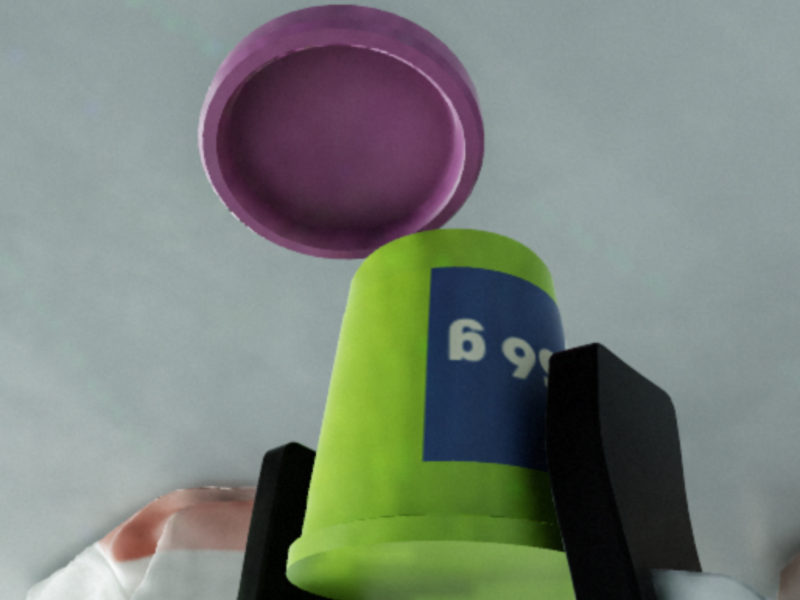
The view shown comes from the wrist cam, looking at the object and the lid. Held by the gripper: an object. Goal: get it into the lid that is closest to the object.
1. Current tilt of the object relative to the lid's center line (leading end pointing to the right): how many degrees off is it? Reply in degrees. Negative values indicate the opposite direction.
1

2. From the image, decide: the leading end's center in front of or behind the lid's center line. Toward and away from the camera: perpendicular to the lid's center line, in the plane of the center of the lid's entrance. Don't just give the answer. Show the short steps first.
Leading end at [450, 288], lid at [340, 159]
Gap along the axis ≈ 9.3 mm
Pushed straight in, it lands at [448, 251]
Its miss has a component of 86.7 px away from the viewer
Scale that way ≈ 4.15 px/mm
Offset = 86.7 / 4.15 = 20.9 mm
=> behind

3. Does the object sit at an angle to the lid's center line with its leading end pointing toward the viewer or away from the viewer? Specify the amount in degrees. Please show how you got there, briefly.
If it were straight, the object would be seen about 49° from end-on
It's seen about 58° from end-on
Its back end leans 58 - 49 = 9° away from the viewer, so its leading end points toward the viewer
=> 9° toward
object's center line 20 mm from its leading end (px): [450, 395]
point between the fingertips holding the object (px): [442, 406]
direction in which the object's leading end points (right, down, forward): [0.03, -0.77, 0.64]
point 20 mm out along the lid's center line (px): [327, 242]
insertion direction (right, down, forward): [0.02, -0.65, 0.76]
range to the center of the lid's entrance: 11.8 cm
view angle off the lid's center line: 38°
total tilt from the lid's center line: 10°
